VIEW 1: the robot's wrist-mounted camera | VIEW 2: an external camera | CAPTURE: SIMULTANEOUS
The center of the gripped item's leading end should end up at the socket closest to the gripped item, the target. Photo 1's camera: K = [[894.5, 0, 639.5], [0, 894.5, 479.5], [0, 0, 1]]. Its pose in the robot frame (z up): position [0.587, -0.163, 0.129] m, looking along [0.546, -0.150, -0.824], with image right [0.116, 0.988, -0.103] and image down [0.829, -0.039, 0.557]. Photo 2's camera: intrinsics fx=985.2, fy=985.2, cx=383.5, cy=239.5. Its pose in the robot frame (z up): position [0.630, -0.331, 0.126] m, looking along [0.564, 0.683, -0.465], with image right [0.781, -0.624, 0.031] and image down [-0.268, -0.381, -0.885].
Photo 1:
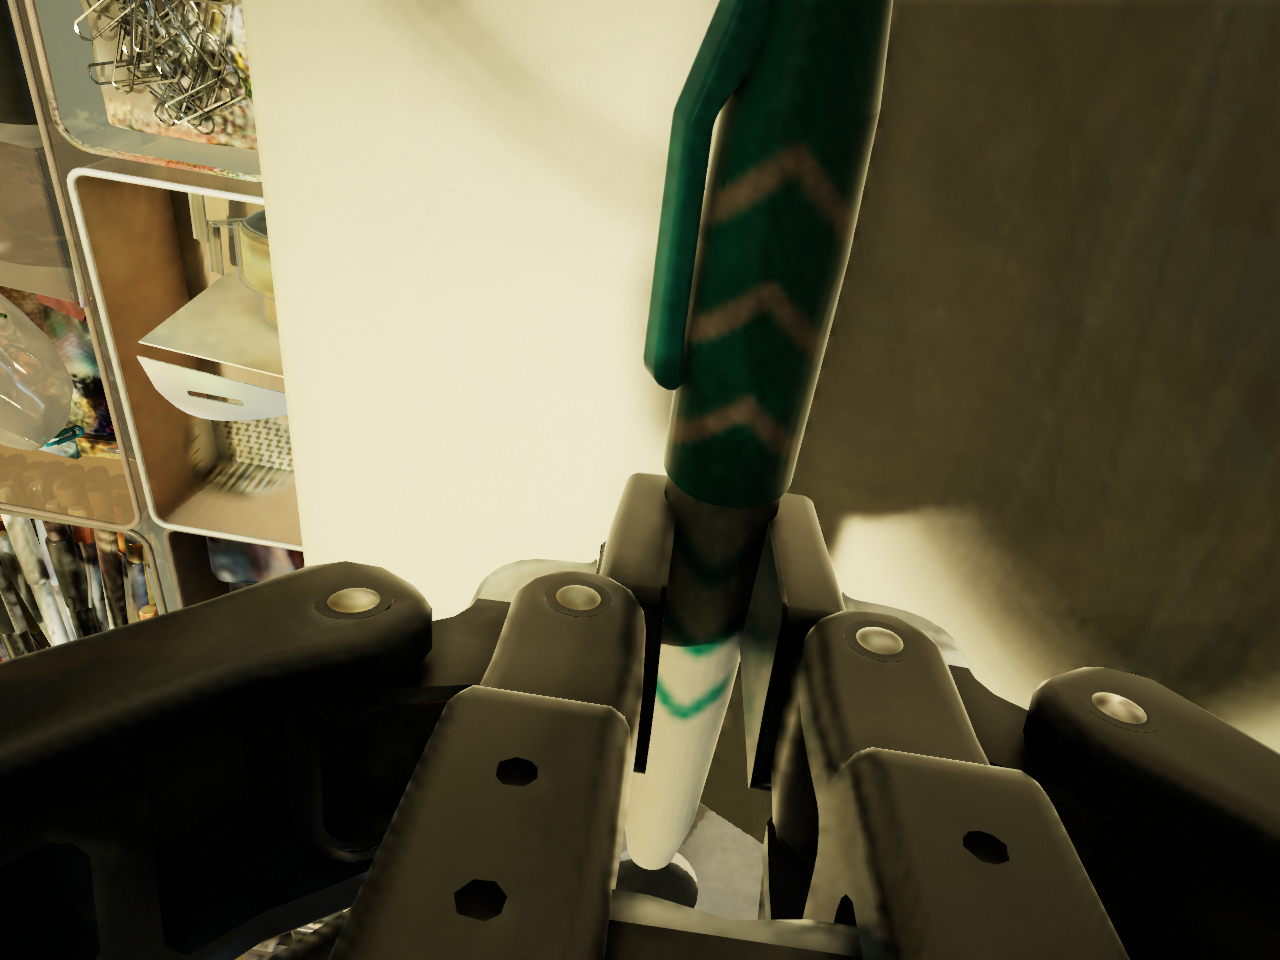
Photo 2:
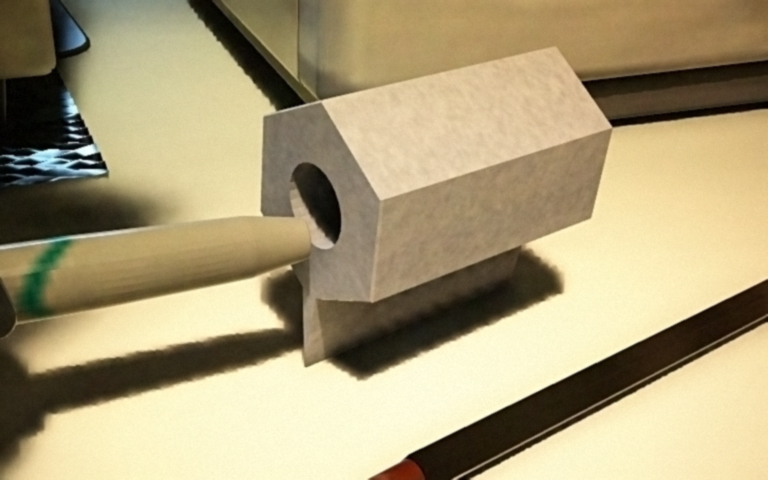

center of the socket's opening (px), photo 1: (647, 890)
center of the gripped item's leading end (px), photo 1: (650, 848)
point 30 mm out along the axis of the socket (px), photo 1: (625, 778)
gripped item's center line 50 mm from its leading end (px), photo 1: (689, 656)
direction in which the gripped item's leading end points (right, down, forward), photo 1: [-0.10, 0.80, 0.59]
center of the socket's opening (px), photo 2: (314, 206)
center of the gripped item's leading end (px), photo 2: (304, 238)
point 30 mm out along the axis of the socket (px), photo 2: (177, 247)
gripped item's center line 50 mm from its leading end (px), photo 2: (42, 279)
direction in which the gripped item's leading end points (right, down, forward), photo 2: [0.90, -0.15, 0.41]
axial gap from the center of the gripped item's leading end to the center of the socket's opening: 2 mm
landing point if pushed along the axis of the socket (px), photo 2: (313, 235)
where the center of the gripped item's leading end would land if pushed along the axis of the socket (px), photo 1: (652, 856)
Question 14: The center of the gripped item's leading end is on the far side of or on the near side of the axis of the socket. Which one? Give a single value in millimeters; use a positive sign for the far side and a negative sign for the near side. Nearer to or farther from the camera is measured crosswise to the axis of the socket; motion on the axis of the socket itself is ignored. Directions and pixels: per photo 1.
6
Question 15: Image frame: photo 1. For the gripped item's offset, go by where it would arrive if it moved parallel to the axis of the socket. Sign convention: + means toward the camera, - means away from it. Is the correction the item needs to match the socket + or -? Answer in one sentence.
The correction is +.
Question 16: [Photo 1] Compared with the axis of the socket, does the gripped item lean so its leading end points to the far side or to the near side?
far side
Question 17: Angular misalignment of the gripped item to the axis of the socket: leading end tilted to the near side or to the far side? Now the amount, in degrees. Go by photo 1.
far side, 5.3°
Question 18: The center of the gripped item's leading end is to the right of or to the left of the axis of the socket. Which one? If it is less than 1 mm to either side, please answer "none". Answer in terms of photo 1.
right
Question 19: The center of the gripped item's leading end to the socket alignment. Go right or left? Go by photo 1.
left
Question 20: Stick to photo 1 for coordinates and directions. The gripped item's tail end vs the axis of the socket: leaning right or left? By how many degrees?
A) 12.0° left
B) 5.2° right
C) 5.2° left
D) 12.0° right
D
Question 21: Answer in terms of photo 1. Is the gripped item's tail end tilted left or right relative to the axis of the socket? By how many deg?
right, 12.0°
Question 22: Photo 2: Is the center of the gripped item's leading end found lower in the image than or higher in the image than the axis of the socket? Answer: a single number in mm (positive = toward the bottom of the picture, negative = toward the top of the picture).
5
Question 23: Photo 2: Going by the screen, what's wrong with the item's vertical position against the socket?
It's low
